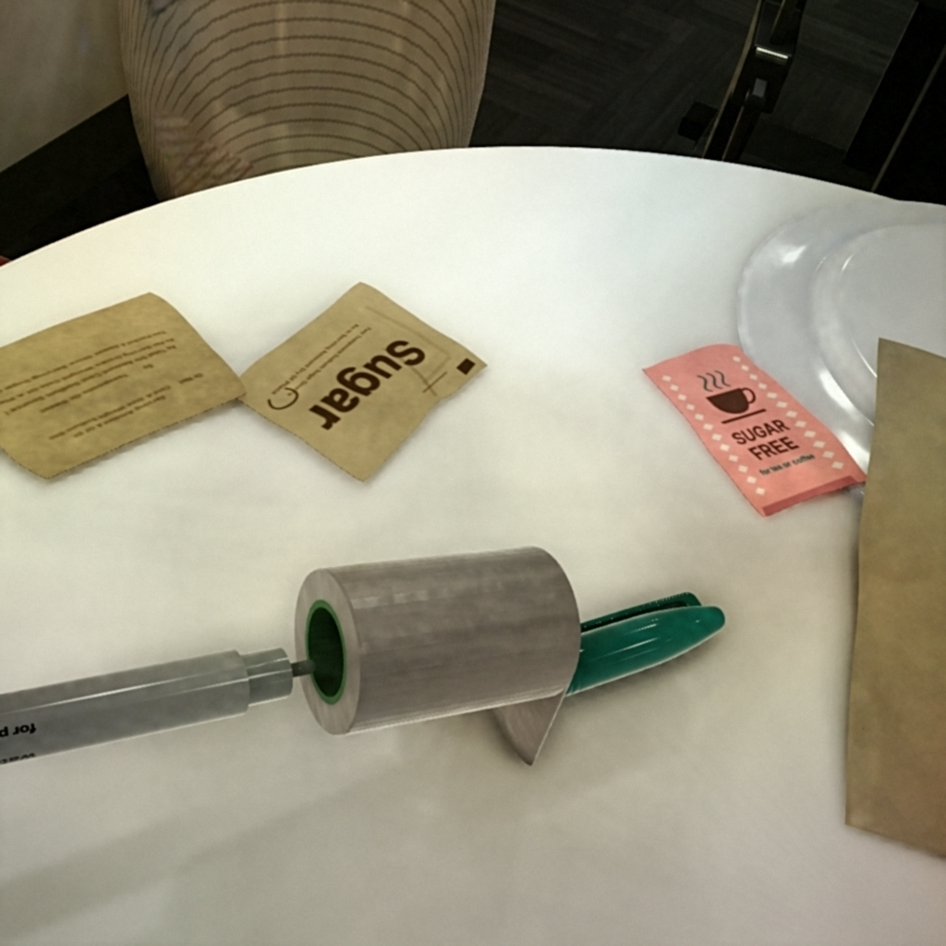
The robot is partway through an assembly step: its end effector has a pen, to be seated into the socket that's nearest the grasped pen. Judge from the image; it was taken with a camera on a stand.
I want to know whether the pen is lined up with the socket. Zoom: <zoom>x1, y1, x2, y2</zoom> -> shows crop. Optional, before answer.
<zoom>20, 510, 390, 880</zoom>
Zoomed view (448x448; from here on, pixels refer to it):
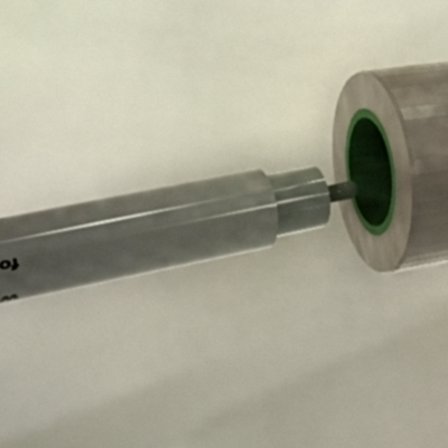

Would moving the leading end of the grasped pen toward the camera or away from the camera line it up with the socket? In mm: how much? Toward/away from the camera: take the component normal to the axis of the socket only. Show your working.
Leading end at [357, 188], socket at [369, 171]
Gap along the axis ≈ 0.9 mm
Pushed straight in, it lands at [362, 187]
Its miss has a component of 8.5 px away from the camera
Scale that way ≈ 2.47 px/mm
Offset = 8.5 / 2.47 = 3.4 mm
Answer: toward, 3.4 mm

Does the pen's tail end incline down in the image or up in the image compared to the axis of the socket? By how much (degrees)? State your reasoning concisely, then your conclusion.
Leading end at [357, 188]
30 mm back along its center line: [165, 227]
If it were straight, that would be at [162, 218]
The difference has a component of 9.6 px down in the image
At about 7.09 px/mm, that's 9.6 / 7.09 = 1.4 mm
Its tail end leans asin(1.4 / 30) = 3° that way, so its leading end points up in the image
Answer: down, 3°

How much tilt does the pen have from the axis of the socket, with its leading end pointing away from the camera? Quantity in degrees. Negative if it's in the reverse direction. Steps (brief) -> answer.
Leading end at [357, 188]
30 mm back along its center line: [165, 227]
If it were straight, that would be at [162, 218]
The difference has a component of 1.5 px toward the camera
At about 1.74 px/mm, that's 1.5 / 1.74 = 0.9 mm
Its tail end leans asin(0.9 / 30) = 2° that way, so its leading end points away from the camera
Answer: 2

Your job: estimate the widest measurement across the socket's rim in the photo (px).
110 px

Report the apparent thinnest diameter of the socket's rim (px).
41 px

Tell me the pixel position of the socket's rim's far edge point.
[349, 174]

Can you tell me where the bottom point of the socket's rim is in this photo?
[376, 226]

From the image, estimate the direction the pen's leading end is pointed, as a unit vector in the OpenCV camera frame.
[0.84, -0.09, 0.54]
